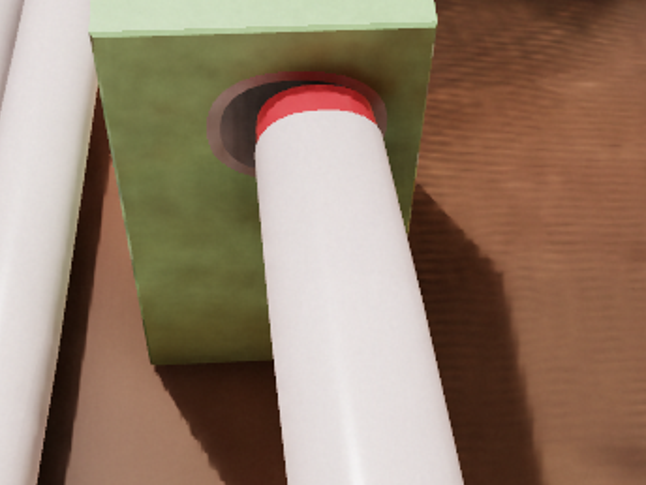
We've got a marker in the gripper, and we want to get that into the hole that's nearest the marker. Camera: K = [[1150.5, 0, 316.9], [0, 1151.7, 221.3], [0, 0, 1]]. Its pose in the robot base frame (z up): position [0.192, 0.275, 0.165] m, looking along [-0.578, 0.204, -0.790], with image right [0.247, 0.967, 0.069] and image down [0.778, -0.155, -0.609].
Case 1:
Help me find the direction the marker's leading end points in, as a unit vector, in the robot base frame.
[-0.99, 0.14, -0.08]
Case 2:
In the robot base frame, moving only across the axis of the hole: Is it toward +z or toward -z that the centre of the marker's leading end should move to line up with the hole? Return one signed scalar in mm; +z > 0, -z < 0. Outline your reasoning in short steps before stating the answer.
Move to the right ≈ -2.2 mm, along [0.18, 0.98, 0.11]
Move away from the viewer ≈ 3.4 mm, along [0.02, 0.11, -0.99]
z: -2.2 × 0.11 + 3.4 × -0.99 = -3.6 mm
Answer: -3.6
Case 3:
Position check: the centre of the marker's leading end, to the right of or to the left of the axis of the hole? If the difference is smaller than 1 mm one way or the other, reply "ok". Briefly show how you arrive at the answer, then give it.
Leading end at (313, 119), hole at (297, 128)
Gap along the axis ≈ 1.8 mm
Pushed straight in, it lands at (312, 108)
Its miss has a component of 17.4 px to the right
Scale that way ≈ 8.05 px/mm
Offset = 17.4 / 8.05 = 2.2 mm
Answer: right
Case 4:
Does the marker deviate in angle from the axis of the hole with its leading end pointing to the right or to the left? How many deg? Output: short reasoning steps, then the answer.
Leading end at (313, 119)
30 mm back along its center line: (346, 314)
If it were straight, that would be at (331, 328)
The difference has a component of 15.5 px to the right
At about 9.48 px/mm, that's 15.5 / 9.48 = 1.6 mm
Its tail end leans asin(1.6 / 30) = 3° that way, so its leading end points to the left
Answer: 3 degrees left
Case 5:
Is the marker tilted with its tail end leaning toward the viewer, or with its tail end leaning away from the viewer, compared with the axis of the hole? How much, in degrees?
4 degrees toward
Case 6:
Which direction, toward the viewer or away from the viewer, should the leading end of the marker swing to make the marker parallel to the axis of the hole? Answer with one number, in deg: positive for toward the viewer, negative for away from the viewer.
+4
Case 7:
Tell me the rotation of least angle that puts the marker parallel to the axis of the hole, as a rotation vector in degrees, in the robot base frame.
[1, 5, -3]
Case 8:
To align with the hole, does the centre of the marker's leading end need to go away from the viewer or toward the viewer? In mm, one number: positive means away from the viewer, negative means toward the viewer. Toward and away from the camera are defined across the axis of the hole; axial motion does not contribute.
+3.4
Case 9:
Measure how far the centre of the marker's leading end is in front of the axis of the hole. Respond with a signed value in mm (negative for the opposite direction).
+3.4
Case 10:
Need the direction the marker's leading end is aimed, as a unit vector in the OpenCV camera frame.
[-0.12, -0.74, 0.66]
